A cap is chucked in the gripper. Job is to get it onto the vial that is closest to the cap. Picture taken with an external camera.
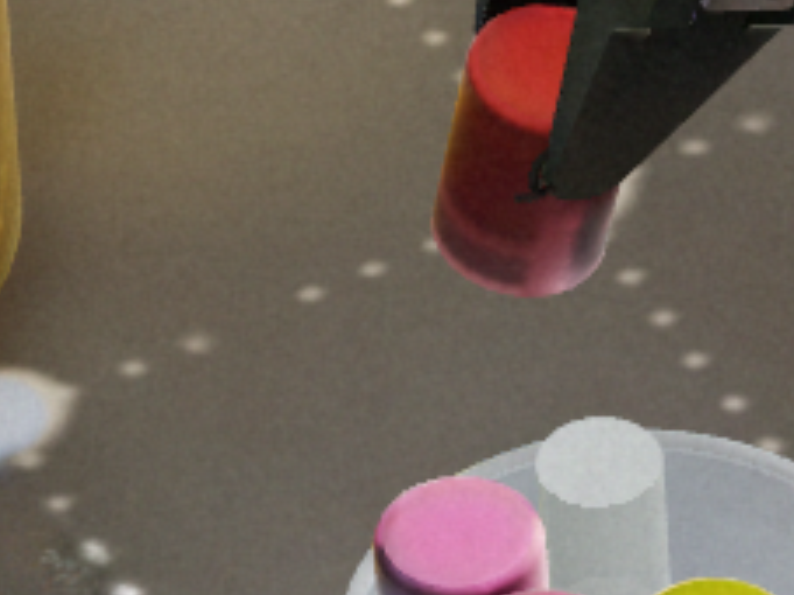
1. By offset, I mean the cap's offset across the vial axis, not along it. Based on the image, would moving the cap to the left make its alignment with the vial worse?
Yes
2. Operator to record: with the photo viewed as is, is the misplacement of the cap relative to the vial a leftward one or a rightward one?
Leftward
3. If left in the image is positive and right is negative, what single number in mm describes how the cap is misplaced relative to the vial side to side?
+6 mm
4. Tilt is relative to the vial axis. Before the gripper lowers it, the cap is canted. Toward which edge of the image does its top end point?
Right
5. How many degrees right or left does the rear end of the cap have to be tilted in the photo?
11° left.
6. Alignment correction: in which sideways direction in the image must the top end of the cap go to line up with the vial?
Left
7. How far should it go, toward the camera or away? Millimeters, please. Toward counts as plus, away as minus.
-2 mm
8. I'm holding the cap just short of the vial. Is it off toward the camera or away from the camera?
It's off toward the camera.
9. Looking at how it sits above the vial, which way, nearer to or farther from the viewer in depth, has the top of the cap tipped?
Toward the viewer
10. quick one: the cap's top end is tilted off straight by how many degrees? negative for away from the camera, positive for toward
+5°
